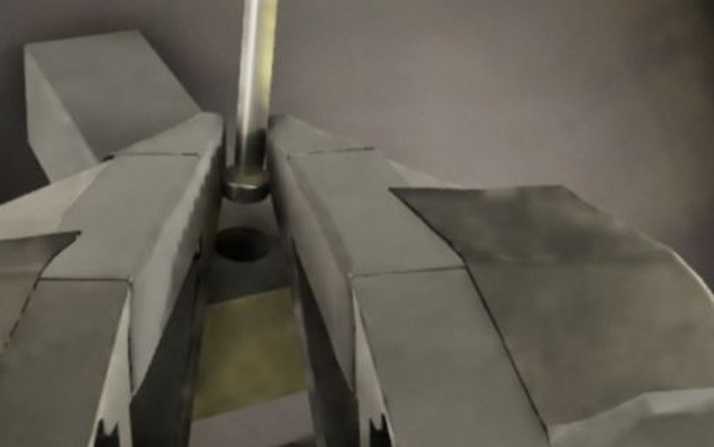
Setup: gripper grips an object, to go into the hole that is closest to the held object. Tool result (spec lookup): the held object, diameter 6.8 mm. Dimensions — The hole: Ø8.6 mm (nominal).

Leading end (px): [244, 193]
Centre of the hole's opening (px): [241, 244]
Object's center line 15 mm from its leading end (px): [251, 91]
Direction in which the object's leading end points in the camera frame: [-0.08, 0.87, 0.48]
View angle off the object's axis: 62°

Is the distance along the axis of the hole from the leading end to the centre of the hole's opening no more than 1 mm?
No
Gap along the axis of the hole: 10.5 mm
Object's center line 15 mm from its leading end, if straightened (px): [251, 96]
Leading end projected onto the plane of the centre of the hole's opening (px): [240, 255]

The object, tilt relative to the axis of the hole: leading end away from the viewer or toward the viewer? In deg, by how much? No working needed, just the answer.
5° toward

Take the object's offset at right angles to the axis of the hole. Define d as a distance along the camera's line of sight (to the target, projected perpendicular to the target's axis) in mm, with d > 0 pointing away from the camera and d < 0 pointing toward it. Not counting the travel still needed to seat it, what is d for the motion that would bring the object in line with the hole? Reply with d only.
2.7

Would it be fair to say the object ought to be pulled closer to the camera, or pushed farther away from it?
pushed
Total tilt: 5°
